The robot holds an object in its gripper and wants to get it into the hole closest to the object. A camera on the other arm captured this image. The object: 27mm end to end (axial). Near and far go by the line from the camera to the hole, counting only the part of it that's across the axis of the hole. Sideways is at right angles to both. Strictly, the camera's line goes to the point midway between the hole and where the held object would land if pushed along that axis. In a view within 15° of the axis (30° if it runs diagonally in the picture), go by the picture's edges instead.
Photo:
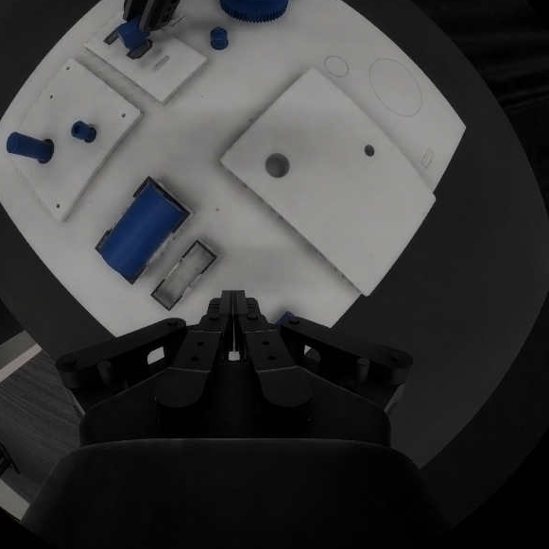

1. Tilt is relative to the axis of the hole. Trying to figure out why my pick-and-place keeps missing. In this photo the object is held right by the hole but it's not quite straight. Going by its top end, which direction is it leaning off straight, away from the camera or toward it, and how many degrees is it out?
Toward the camera, 4°
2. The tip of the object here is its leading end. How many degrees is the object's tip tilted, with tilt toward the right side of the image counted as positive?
-5°
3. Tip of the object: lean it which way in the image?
Right
